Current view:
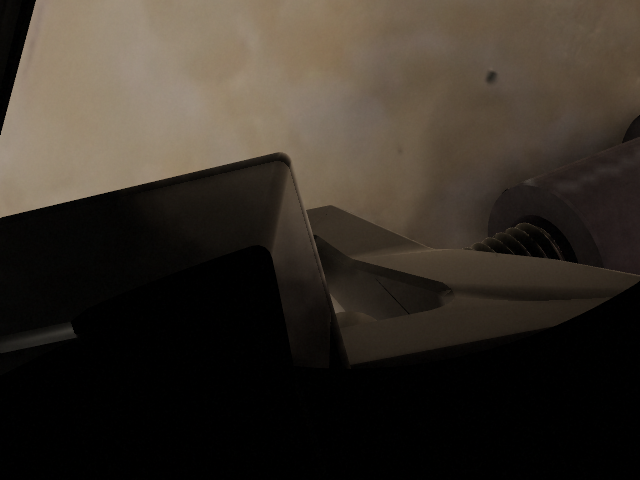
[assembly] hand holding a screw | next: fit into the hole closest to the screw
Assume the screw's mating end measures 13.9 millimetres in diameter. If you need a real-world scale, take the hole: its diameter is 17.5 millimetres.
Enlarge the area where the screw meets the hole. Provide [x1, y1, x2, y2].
[370, 110, 640, 380]
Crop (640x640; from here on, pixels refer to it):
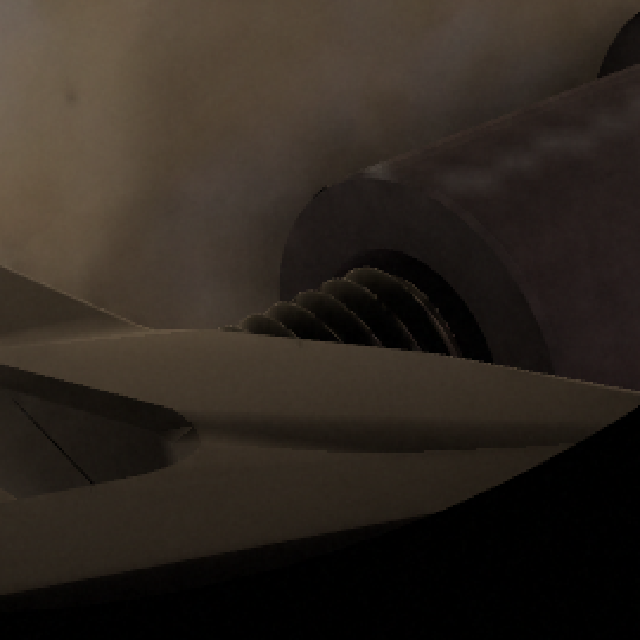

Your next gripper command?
Swing the screw's back end 14 degrees nearer to the camera, pivoting on its leading end. Shift the screw 11 mm further from the camera. Then guide it straight in.

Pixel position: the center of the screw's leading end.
(422, 352)

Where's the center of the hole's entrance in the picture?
(407, 362)

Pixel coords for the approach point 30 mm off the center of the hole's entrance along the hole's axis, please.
(70, 512)

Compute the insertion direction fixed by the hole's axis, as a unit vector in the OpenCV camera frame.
[0.87, -0.32, 0.38]

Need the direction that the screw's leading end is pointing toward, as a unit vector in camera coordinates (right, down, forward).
[0.91, -0.38, 0.15]

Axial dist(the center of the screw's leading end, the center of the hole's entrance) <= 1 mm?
No

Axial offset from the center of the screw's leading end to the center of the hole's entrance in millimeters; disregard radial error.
7 mm

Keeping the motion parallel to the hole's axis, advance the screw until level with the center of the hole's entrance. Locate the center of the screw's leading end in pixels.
(497, 318)

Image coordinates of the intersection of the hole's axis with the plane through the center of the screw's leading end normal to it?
(335, 394)
